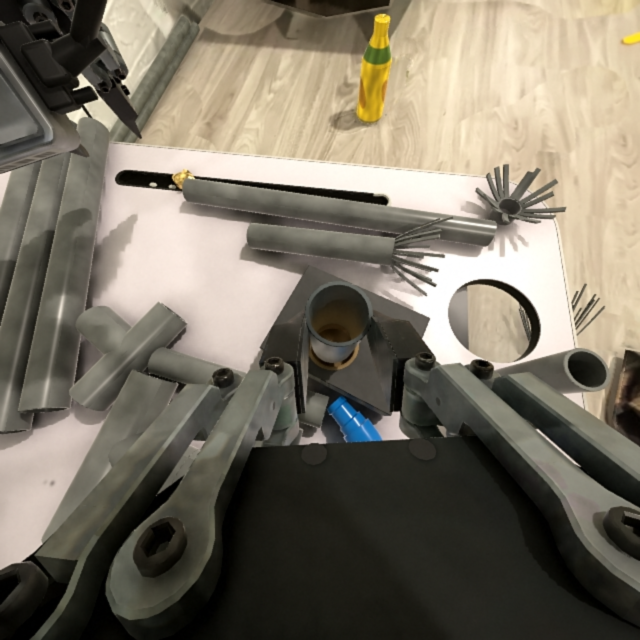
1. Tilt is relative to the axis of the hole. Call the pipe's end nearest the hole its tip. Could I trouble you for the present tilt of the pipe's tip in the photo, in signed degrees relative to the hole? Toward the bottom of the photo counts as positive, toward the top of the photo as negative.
-5°
